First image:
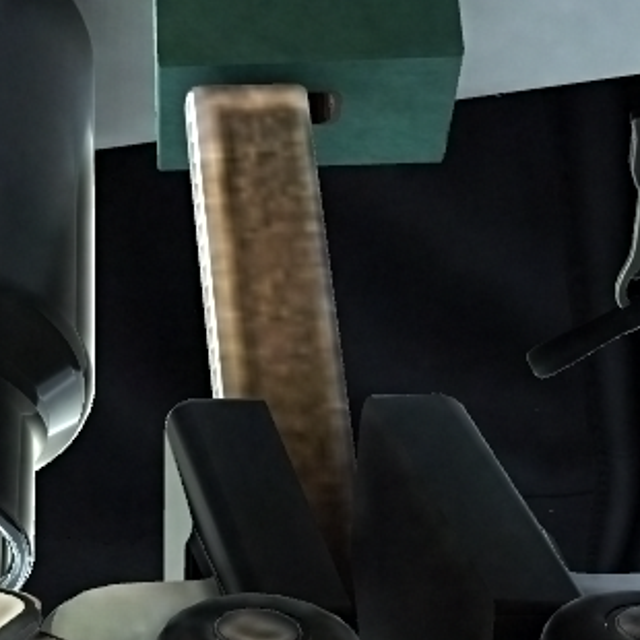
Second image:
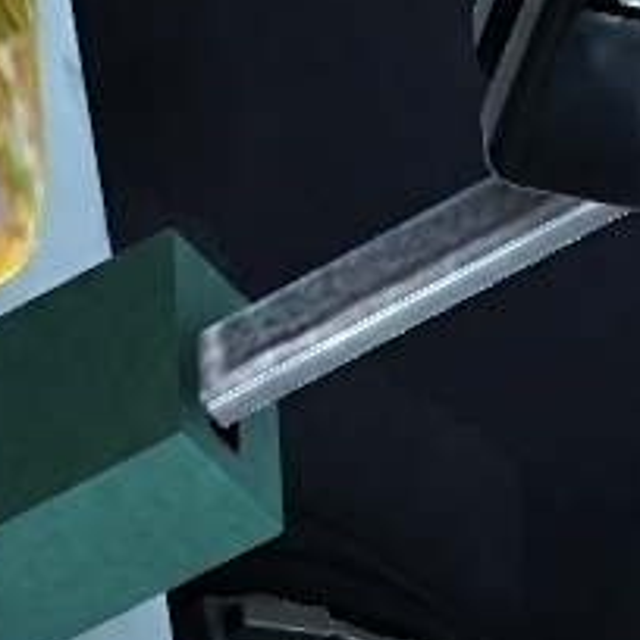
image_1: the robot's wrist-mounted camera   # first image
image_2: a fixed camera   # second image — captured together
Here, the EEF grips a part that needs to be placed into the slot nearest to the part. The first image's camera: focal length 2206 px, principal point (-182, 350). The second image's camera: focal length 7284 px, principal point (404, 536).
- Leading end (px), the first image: (244, 93)
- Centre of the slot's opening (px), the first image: (267, 109)
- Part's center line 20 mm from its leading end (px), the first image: (266, 286)
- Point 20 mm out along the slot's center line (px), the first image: (278, 297)
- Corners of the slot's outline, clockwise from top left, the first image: (203, 96), (334, 91), (331, 123), (202, 127)
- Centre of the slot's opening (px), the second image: (222, 396)
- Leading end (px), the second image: (206, 382)
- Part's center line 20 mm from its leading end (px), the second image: (394, 282)
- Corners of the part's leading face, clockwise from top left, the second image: (193, 331), (217, 358), (220, 434), (196, 407)
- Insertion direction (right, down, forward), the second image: [-0.83, 0.41, 0.38]
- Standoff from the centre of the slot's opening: 1.2 mm
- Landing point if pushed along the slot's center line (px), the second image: (195, 388)
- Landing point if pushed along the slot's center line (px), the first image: (243, 82)

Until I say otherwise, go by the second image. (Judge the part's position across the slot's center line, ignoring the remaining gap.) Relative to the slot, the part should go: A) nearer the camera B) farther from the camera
B

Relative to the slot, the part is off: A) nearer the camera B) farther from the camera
A

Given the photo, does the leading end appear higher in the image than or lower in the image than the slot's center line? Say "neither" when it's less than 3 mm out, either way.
neither

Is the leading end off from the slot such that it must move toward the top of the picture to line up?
No

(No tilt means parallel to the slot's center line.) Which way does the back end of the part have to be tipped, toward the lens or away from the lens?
Toward the lens

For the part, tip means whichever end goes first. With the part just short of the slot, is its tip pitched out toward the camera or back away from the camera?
Out toward the camera

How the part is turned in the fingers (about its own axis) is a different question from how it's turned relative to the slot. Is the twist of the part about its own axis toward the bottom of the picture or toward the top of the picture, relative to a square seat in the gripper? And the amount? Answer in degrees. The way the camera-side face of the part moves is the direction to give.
Down, 1°

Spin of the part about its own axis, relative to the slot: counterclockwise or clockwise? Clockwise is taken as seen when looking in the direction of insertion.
Clockwise

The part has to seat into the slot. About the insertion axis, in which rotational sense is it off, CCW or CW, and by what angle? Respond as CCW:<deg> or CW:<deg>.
CW:4

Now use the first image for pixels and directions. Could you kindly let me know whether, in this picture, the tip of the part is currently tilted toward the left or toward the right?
The tip is tilted toward the left.

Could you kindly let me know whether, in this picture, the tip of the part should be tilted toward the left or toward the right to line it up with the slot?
The tip should be tilted toward the right.
